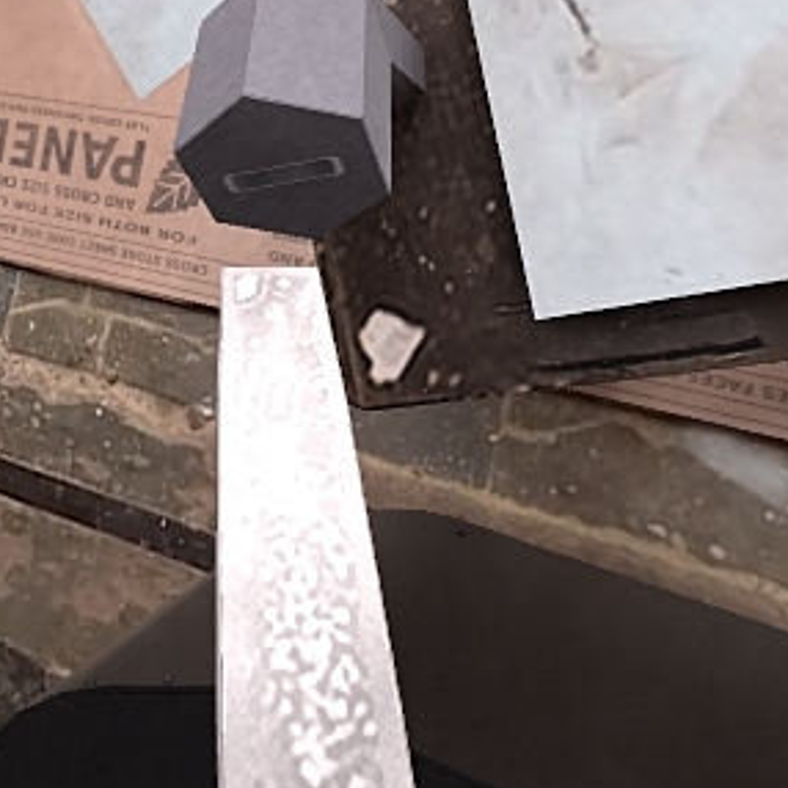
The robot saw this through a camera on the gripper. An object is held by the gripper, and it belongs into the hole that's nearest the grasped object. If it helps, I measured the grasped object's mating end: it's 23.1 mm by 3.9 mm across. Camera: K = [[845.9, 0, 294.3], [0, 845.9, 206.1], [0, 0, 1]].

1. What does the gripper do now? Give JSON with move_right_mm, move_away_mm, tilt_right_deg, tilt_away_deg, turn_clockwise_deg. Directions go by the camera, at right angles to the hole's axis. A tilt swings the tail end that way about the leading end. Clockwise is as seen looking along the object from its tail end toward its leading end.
{"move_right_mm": 0.6, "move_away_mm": 6.5, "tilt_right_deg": -10, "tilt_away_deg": -1, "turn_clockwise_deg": -27}
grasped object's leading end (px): (269, 271)
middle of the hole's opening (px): (283, 174)
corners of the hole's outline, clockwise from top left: (229, 176), (330, 158), (337, 173), (237, 190)
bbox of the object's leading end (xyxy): [220, 266, 319, 275]
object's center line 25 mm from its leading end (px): (280, 385)
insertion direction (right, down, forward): [0.07, -0.77, 0.64]
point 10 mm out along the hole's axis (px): (279, 208)
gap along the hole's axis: 31.8 mm
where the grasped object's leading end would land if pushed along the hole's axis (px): (282, 155)
